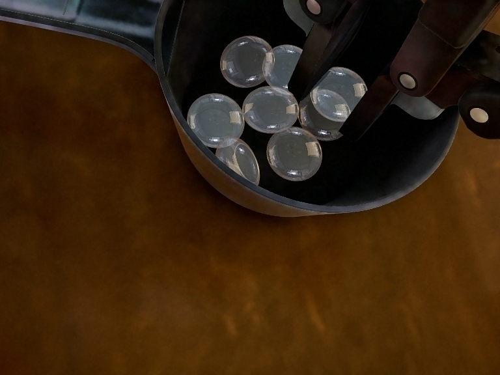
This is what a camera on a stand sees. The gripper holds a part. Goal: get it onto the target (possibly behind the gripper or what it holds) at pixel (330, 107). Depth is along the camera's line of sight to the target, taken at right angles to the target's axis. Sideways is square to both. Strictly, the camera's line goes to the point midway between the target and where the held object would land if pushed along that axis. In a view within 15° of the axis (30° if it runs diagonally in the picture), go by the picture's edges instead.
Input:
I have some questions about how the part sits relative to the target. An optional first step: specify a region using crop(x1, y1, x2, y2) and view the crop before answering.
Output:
crop(280, 60, 380, 160)
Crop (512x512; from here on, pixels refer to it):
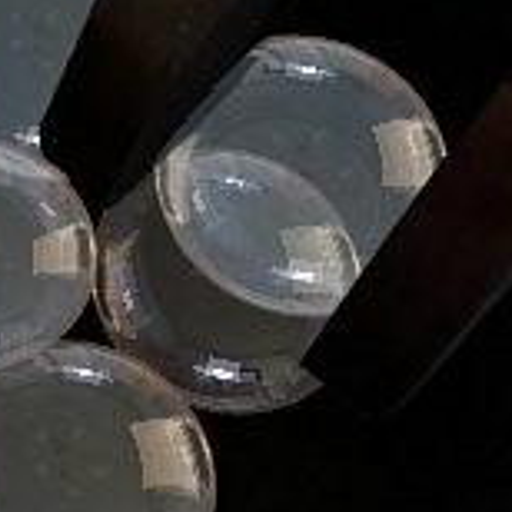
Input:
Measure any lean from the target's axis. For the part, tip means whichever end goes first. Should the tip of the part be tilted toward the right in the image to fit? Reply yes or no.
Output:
no
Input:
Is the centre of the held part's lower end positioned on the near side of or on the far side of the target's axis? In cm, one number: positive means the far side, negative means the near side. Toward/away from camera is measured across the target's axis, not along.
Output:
0.05
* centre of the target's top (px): (256, 243)
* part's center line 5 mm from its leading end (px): (310, 163)
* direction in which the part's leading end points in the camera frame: [-0.14, 0.32, 0.94]
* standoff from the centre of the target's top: 0.54 cm
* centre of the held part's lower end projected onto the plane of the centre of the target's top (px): (258, 237)
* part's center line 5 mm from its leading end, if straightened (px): (316, 164)
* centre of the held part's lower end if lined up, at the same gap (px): (285, 205)
